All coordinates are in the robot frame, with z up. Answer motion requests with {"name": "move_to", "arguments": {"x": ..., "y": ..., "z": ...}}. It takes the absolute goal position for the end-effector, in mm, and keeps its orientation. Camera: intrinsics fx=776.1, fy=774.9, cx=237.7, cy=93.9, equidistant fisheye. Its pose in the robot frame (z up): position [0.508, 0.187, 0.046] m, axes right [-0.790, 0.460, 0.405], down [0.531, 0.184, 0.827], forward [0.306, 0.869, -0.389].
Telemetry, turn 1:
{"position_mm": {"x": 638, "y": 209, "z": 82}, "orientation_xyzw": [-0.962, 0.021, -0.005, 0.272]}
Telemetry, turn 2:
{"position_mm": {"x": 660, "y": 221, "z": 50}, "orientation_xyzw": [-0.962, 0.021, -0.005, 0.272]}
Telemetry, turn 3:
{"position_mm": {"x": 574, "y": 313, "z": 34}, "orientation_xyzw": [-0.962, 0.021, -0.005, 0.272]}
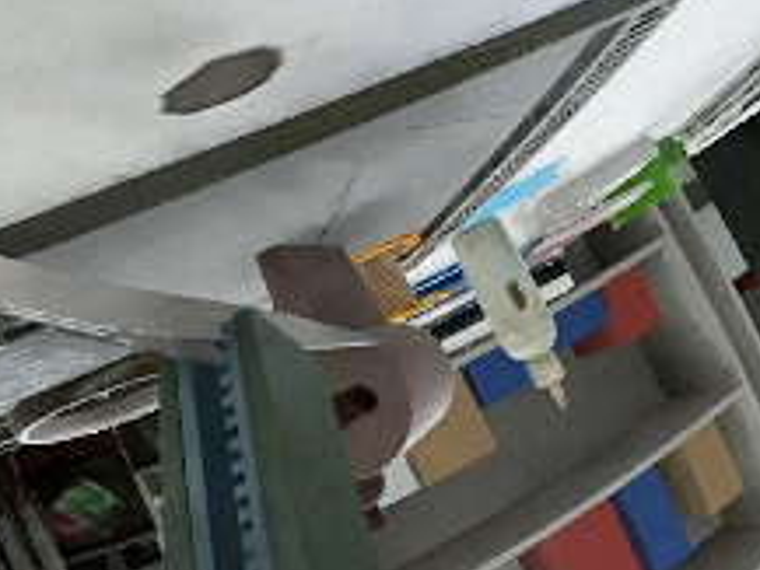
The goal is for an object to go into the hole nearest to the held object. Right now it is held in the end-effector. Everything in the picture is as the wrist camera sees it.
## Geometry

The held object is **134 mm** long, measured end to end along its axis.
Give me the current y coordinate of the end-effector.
313

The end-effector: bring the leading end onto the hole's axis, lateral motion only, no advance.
{"name": "move_to", "arguments": {"x": 585, "y": 313, "z": 45}}

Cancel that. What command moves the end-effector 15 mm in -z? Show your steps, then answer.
Now at {"x": 574, "y": 313, "z": 34}
Move by {"x": 0, "y": 0, "z": -15}
x: 574 + 0 = 574
y: 313 + 0 = 313
z: 34 - 15 = 19
Final answer: {"name": "move_to", "arguments": {"x": 574, "y": 313, "z": 19}}

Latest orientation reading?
[-0.962, 0.021, -0.005, 0.272]

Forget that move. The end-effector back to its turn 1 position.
{"name": "move_to", "arguments": {"x": 638, "y": 209, "z": 82}}
